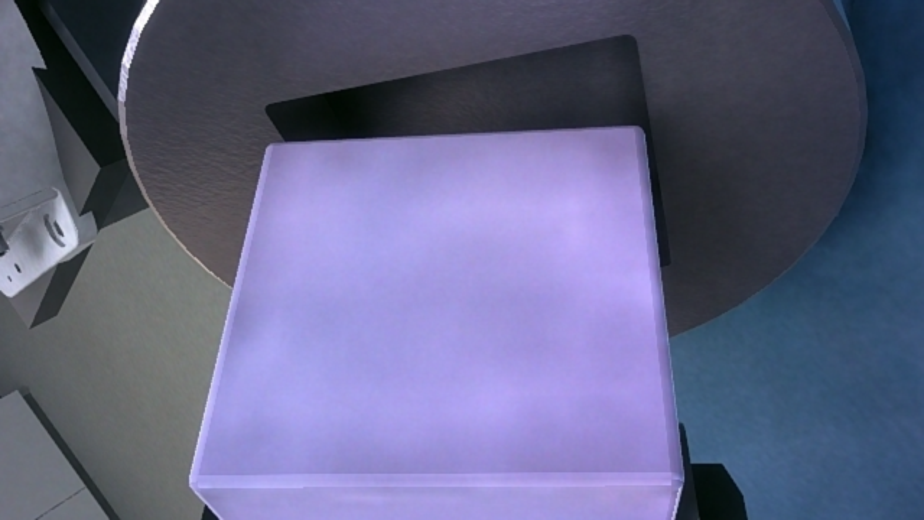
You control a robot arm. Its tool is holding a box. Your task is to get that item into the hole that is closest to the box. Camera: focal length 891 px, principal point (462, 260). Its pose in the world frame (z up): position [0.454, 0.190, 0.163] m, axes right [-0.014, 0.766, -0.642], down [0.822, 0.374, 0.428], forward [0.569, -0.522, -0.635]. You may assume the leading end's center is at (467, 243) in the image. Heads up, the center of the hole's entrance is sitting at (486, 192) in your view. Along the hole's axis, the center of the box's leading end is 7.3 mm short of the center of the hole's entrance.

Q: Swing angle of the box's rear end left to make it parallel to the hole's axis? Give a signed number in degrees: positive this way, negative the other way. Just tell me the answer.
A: 0

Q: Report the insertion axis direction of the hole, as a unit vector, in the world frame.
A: [-0.32, -0.58, -0.75]

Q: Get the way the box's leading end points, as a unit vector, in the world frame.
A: [-0.32, -0.58, -0.75]

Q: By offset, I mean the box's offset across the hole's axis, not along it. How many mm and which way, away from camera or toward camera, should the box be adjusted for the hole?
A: 4 mm toward the camera.

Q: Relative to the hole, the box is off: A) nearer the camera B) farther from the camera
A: B

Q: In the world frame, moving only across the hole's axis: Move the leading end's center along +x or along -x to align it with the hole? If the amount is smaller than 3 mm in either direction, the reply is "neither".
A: -x

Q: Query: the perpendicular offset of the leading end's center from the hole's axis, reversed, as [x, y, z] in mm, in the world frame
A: [-3.7, 2.8, -0.6]

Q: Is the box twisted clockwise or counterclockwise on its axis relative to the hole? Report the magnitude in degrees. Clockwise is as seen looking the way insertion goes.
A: Clockwise, 10 degrees
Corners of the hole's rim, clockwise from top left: (261, 103), (635, 32), (672, 265), (384, 301)
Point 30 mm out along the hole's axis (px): (480, 356)
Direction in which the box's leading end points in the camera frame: [0.04, -0.80, 0.60]
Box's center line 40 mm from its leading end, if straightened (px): (456, 485)
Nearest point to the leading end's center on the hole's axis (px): (484, 228)
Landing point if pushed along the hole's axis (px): (469, 207)
